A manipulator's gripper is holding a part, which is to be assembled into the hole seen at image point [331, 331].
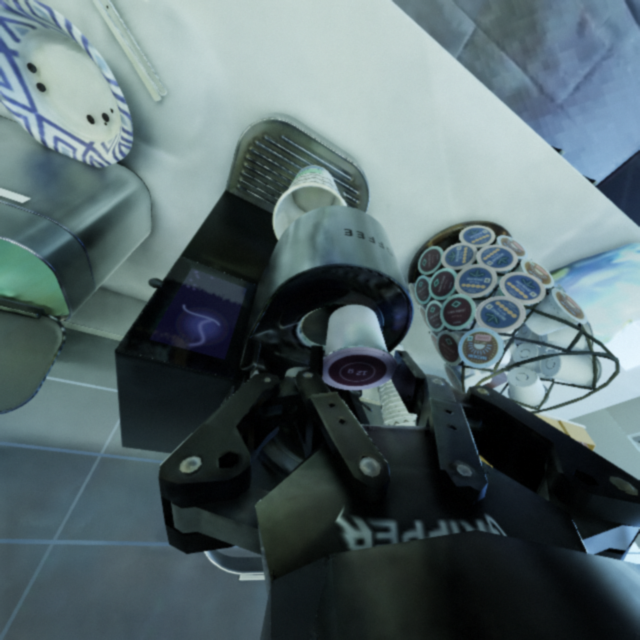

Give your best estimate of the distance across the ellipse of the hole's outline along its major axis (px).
67 px
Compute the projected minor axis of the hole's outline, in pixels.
44 px
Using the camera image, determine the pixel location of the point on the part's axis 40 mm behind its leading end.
[356, 366]
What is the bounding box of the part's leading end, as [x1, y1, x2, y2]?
[328, 304, 377, 337]
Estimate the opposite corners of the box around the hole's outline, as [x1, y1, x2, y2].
[298, 307, 364, 351]
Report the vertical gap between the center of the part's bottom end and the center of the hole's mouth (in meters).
0.0038 m
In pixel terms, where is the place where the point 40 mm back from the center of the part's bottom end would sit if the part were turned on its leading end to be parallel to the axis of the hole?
[358, 366]
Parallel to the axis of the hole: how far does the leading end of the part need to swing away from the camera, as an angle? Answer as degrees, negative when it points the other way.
-0.4
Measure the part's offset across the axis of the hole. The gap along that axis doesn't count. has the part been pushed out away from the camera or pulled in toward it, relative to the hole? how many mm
pulled in toward the camera, 13.6 mm
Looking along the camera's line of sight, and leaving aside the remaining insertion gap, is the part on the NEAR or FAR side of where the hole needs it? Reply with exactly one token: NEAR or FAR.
NEAR
